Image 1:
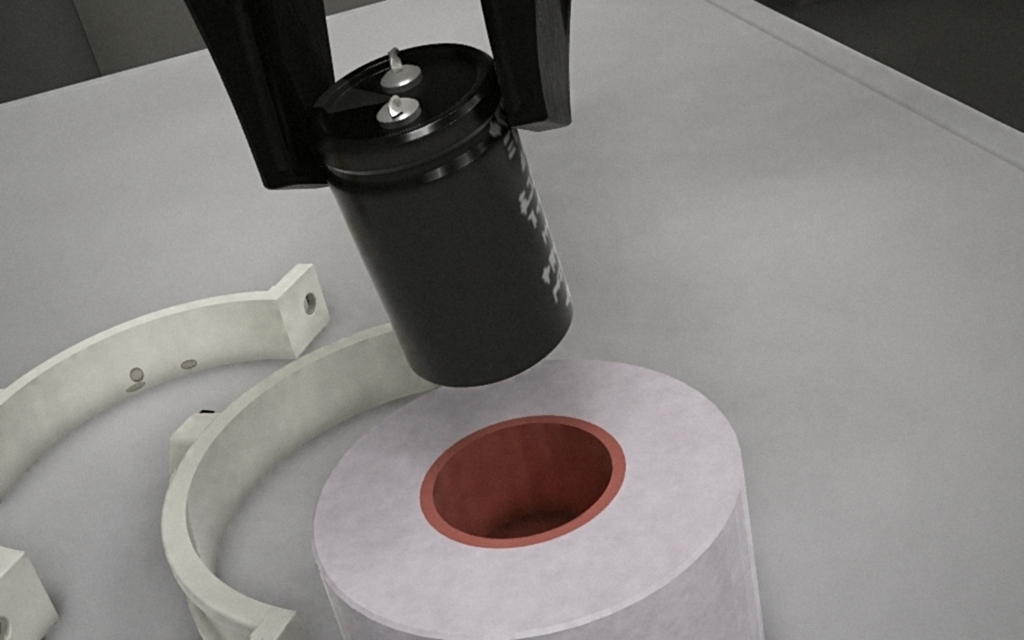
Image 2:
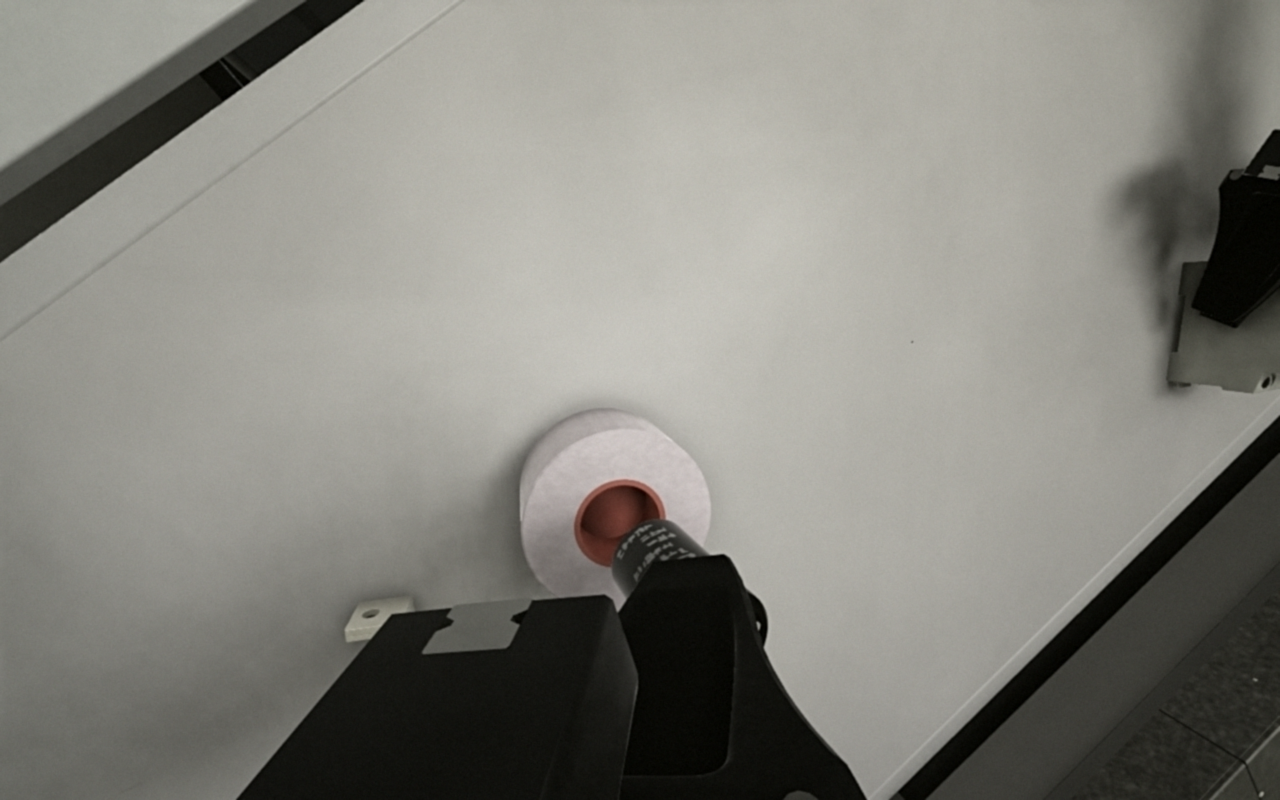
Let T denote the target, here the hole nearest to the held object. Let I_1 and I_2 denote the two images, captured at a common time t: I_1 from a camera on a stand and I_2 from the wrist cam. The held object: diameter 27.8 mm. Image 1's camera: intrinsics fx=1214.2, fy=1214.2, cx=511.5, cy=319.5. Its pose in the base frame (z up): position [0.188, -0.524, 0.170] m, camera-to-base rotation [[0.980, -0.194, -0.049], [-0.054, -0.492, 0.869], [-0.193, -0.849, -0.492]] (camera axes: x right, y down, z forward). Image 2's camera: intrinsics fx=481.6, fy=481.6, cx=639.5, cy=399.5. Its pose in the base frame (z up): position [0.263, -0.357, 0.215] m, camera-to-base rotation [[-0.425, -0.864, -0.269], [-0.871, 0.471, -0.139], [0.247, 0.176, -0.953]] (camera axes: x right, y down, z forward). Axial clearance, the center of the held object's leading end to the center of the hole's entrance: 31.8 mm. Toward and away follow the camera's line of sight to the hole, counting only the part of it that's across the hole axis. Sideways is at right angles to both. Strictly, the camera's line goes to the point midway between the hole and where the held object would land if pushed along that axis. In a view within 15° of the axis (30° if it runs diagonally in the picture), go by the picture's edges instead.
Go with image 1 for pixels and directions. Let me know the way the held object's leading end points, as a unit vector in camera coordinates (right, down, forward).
[0.28, 0.76, 0.59]

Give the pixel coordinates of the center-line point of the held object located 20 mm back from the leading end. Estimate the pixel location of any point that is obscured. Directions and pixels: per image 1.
(452, 231)

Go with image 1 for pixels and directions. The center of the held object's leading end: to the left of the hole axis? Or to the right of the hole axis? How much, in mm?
0.5 mm right

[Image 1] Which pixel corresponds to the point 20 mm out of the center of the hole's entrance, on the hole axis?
(499, 382)

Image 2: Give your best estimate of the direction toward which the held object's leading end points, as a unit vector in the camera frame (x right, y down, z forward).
[-0.40, -0.19, 0.90]

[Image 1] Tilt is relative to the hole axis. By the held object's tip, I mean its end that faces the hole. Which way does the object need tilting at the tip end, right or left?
Left

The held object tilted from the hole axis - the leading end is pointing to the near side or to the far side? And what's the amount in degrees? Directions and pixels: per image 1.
7° to the far side

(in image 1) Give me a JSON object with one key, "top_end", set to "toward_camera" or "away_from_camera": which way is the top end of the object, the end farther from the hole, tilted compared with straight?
{"top_end": "toward_camera"}

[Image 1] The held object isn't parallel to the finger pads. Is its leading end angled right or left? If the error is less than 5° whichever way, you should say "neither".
neither

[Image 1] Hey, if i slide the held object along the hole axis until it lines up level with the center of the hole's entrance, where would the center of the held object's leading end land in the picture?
(527, 489)

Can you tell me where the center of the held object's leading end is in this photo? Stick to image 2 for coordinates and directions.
(649, 557)

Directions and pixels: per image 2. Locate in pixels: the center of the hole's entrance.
(620, 524)

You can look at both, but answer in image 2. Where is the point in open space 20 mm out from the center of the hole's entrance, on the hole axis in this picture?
(632, 548)

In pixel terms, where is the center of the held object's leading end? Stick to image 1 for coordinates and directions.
(490, 332)

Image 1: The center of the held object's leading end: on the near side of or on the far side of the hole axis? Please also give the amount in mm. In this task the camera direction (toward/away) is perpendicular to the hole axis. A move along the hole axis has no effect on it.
3.7 mm to the near side

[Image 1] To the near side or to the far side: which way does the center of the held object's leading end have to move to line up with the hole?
Far side

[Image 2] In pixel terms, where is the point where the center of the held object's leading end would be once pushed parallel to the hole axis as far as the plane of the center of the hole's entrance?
(628, 517)

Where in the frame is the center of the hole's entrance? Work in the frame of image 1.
(521, 477)

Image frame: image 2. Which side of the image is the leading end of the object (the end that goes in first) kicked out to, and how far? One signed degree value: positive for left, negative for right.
7°

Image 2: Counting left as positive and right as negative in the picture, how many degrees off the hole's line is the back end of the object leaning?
-7°

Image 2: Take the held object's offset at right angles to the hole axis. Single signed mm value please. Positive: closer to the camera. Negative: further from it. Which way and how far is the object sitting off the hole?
0.9
